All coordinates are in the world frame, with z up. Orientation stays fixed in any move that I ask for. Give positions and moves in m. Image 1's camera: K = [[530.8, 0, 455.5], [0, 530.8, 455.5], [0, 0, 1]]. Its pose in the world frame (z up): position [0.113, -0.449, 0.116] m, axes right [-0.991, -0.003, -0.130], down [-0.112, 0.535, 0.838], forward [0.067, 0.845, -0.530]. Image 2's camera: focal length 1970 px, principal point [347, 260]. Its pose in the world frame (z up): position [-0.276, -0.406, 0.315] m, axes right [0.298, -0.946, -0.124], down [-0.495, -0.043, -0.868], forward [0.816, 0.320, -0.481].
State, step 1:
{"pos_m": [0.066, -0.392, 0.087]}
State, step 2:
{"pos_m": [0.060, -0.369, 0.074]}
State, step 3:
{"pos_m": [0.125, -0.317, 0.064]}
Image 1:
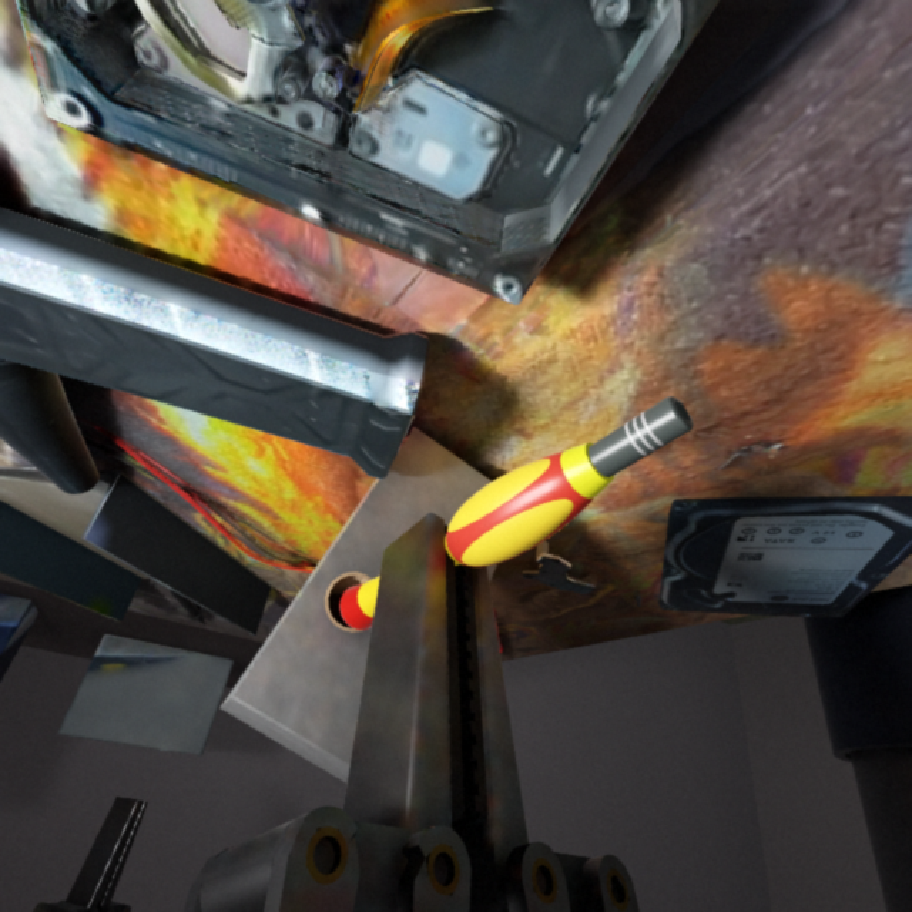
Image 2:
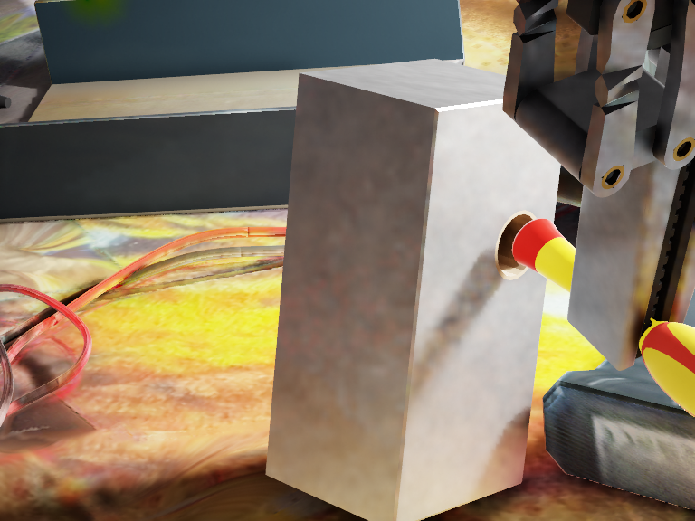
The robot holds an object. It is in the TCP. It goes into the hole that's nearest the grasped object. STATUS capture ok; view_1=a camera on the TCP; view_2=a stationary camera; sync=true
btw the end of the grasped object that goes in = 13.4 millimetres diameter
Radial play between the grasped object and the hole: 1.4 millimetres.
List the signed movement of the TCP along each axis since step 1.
[0.059, 0.075, -0.023]

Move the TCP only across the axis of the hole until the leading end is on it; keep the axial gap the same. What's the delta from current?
[0.000, 0.000, -0.003]

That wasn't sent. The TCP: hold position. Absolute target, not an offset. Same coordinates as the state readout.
[0.125, -0.317, 0.064]
